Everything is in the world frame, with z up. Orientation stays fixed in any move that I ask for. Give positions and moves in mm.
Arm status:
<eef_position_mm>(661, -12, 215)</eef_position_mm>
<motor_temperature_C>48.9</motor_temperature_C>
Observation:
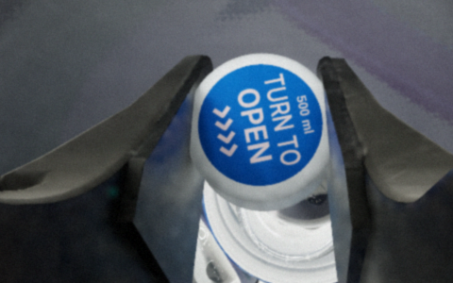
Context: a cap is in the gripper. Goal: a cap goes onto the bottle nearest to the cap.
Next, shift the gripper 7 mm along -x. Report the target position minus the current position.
(-7, 0, 0)
